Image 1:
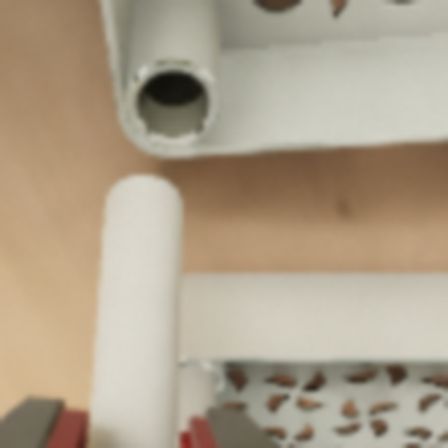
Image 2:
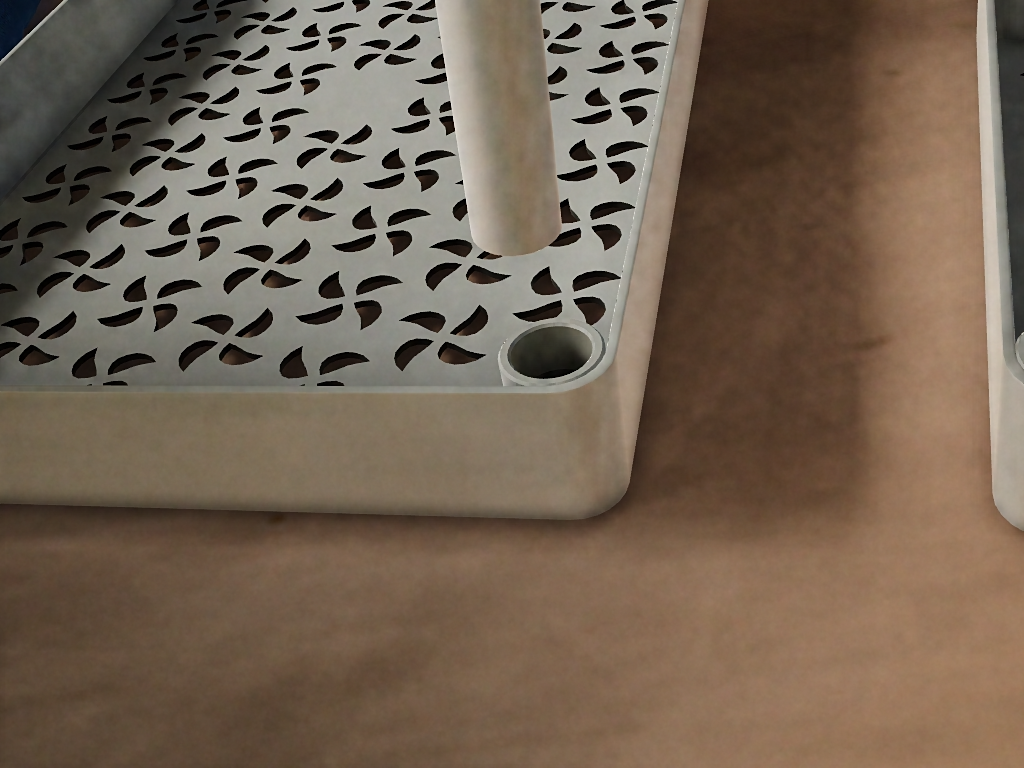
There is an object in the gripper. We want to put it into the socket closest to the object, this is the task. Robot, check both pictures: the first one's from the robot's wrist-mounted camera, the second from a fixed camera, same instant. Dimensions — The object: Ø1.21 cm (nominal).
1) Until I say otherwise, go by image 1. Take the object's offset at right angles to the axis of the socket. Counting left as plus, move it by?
-4.2 mm

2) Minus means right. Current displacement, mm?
4.2 mm

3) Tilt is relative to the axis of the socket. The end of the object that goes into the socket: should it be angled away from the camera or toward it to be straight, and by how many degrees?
Away from the camera, 3°

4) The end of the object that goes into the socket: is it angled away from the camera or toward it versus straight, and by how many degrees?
Toward the camera, 3°

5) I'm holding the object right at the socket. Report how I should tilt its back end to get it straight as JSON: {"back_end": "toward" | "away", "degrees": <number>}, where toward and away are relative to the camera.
{"back_end": "toward", "degrees": 3}
